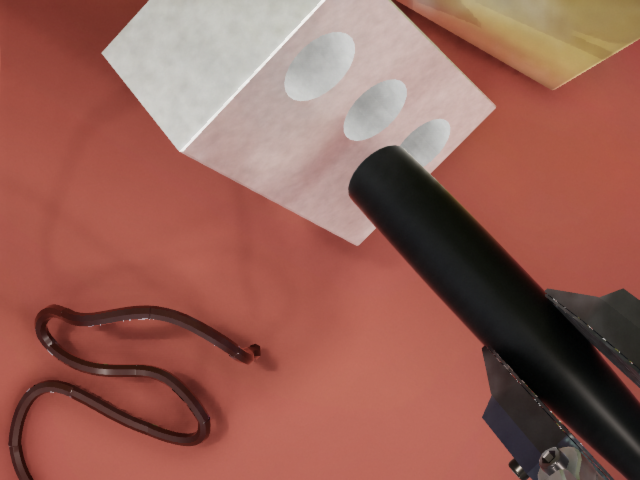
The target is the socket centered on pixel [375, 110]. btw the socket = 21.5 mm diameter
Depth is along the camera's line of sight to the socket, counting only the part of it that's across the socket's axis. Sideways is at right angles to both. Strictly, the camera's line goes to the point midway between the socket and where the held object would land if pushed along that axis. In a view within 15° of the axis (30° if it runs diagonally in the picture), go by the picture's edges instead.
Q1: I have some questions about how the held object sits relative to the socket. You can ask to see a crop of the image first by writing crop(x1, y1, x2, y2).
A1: crop(210, 40, 580, 410)
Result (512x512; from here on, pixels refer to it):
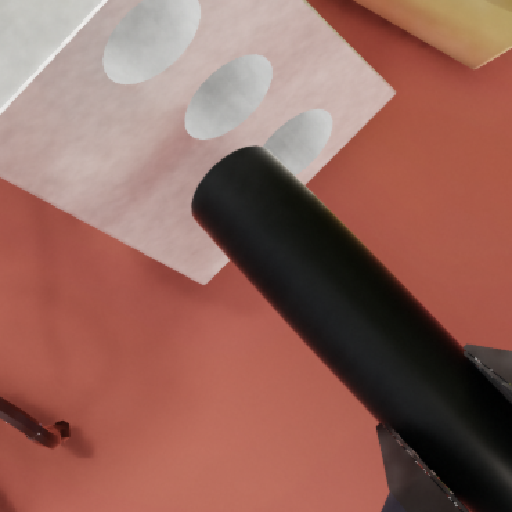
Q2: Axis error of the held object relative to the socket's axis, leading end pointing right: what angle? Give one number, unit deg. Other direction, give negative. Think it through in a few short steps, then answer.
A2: Leading end at (229, 182)
50 mm back along its center line: (398, 359)
If it were straight, that would be at (392, 363)
The difference has a component of 7.1 px right
At about 5.6 px/mm, that's 7.1 / 5.6 = 1.3 mm
Its rear end leans asin(1.3 / 50) = 1° that way, so its leading end points left
=> -1
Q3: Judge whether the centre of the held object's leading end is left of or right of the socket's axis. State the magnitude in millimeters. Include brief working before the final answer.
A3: Leading end at (229, 182), socket at (228, 97)
Gap along the axis ≈ 17.2 mm
Pushed straight in, it lands at (178, 126)
Its miss has a component of 56.5 px left
Scale that way ≈ 5.04 px/mm
Offset = 56.5 / 5.04 = 11.2 mm
=> 11.2 mm left
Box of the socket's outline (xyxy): [184, 54, 272, 139]
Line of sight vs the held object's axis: 61°
